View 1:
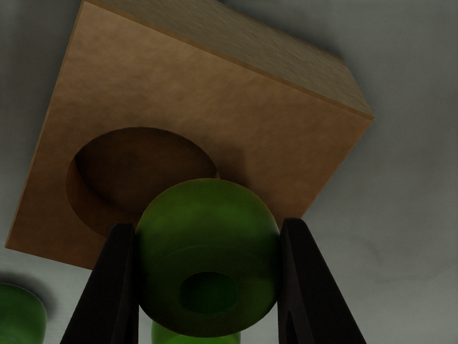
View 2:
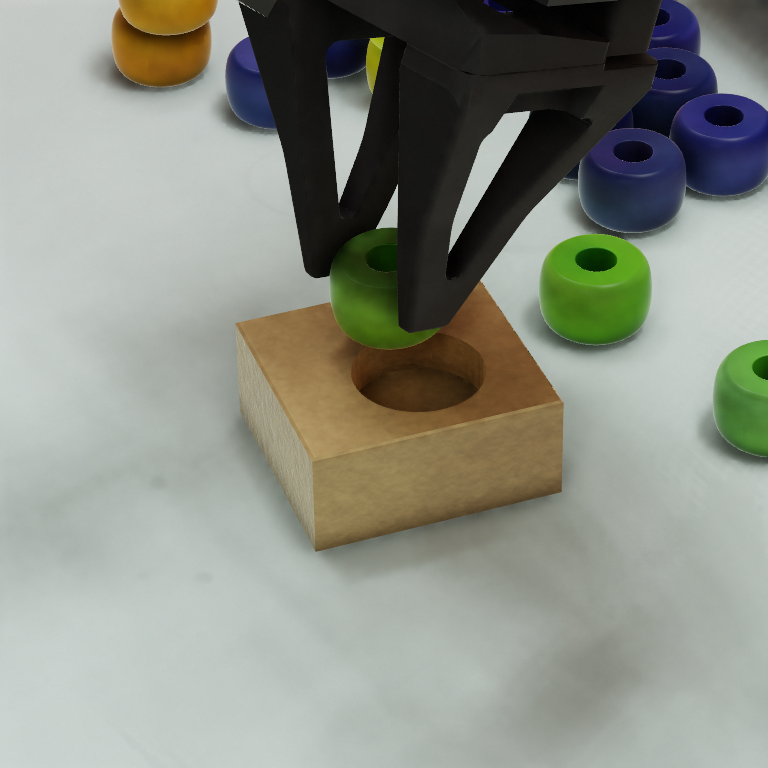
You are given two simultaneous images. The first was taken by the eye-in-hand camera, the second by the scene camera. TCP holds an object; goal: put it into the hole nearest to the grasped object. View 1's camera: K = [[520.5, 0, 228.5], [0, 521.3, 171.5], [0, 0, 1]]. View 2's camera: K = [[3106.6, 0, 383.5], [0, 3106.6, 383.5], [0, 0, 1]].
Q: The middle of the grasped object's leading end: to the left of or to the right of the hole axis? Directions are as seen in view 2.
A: Left

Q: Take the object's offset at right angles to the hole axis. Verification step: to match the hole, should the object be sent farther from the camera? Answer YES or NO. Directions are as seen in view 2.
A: NO

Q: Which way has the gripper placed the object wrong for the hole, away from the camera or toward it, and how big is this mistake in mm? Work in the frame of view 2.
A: Away from the camera, 11.9 mm.

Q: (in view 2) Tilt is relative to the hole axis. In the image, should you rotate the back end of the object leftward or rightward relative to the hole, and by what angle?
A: Rightward, 2°

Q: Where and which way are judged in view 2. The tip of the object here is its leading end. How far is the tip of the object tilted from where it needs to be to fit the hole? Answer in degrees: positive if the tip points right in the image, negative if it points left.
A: +2°

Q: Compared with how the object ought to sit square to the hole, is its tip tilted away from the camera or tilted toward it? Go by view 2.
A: Away from the camera
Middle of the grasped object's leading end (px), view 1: (206, 226)
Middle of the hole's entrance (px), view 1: (144, 191)
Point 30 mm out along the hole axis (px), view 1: (132, 310)
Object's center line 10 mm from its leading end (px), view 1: (207, 260)
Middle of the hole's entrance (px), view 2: (418, 370)
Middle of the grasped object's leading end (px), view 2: (392, 318)
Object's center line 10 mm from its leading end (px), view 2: (390, 285)
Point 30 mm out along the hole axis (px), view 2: (417, 266)
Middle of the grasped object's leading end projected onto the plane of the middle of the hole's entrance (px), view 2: (393, 341)
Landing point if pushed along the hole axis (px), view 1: (206, 205)

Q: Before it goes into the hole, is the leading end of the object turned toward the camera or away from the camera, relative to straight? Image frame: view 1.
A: away

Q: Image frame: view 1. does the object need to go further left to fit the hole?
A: yes

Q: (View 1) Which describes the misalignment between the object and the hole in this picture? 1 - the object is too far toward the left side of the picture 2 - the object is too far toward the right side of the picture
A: 2
